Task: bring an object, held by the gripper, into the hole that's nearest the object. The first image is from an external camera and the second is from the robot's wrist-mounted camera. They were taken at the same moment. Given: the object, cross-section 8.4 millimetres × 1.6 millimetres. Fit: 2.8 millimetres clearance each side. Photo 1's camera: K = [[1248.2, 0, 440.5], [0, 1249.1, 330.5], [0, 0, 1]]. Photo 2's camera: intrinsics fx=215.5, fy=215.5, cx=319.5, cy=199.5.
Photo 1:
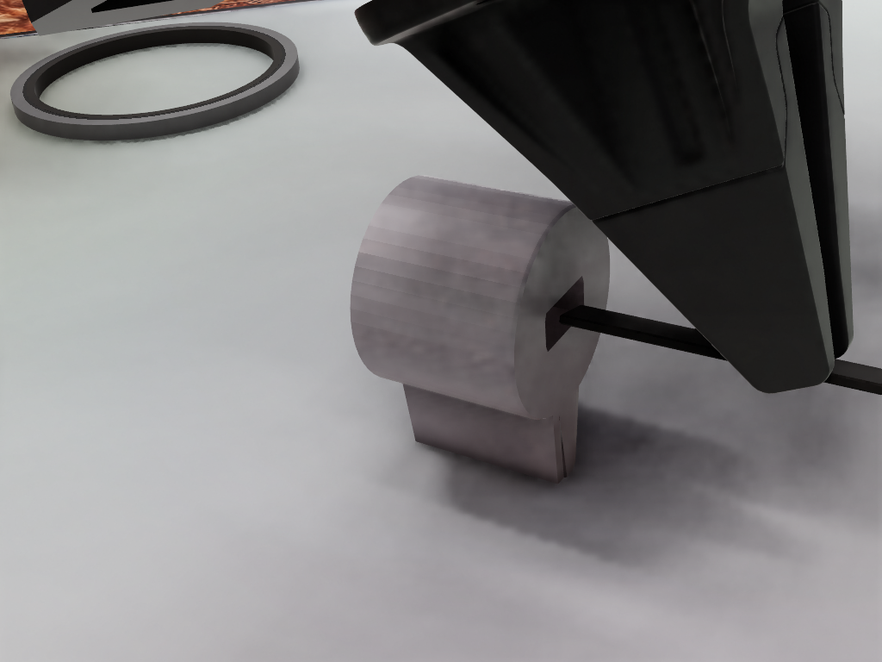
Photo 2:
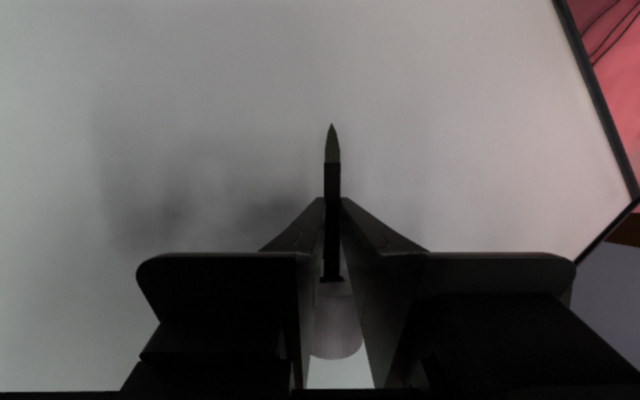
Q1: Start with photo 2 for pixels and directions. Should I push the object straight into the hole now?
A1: Not yet. Roll the object 18° anticlockwise, as seen from its rear end. Then guide it straight in.
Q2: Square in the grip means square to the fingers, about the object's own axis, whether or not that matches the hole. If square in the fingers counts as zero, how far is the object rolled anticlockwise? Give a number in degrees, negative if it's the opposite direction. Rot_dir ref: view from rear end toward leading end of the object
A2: -6
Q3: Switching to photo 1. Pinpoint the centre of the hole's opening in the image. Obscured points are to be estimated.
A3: [565, 313]
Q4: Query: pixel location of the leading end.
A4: [569, 313]
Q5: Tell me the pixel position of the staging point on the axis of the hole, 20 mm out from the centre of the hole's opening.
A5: [682, 340]
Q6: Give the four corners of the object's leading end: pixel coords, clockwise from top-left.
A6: [559, 314], [580, 304], [579, 313], [558, 324]
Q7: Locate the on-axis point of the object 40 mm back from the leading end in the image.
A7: [820, 368]
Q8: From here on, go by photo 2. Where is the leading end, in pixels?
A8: [331, 277]
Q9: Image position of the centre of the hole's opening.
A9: [331, 279]
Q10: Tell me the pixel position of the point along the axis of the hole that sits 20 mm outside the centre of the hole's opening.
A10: [332, 241]
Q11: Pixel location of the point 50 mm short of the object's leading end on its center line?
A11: [332, 182]
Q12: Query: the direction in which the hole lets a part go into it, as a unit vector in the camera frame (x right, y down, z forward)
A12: [-0.03, 1.00, 0.07]
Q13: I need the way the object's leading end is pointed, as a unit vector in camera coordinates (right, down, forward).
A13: [-0.01, 1.00, 0.07]
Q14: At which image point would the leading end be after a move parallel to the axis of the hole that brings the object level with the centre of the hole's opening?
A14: [331, 279]
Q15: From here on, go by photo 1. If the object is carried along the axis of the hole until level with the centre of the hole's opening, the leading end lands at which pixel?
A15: [564, 312]
